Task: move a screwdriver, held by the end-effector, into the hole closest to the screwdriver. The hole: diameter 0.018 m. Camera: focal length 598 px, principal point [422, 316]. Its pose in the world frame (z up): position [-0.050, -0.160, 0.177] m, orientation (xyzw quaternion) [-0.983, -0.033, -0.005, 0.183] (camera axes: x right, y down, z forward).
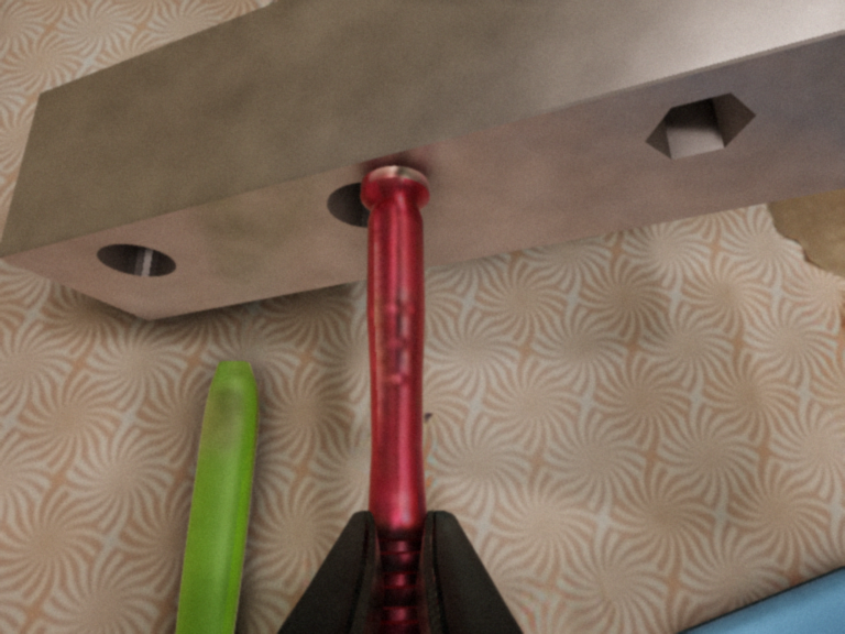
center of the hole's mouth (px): [370, 206]
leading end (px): [395, 182]
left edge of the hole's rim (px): [326, 205]
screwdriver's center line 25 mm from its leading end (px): [395, 299]
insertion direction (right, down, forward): [-0.02, -0.93, 0.36]
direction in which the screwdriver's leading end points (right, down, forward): [-0.02, -0.92, 0.39]
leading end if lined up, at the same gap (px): [370, 209]
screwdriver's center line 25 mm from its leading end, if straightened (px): [395, 300]
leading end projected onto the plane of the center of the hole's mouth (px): [395, 179]
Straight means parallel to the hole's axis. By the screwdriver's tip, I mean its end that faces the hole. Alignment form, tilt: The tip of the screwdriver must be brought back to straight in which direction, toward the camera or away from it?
The tip must be brought back 2° toward the camera.
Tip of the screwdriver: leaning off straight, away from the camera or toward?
Away
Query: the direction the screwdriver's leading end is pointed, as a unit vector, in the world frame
[-0.08, 1.00, -0.03]
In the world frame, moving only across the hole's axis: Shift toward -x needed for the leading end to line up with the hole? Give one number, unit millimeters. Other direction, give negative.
5.5
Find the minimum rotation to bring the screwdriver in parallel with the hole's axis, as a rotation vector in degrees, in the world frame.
[2, 0, 0]
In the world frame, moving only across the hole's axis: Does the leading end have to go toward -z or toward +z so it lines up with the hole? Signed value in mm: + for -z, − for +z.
10.0
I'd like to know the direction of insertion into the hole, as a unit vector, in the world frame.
[-0.08, 1.00, 0.00]
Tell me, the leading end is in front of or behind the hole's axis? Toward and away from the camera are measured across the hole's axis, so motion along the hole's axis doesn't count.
in front
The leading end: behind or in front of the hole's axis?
in front
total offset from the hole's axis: 11.4 mm
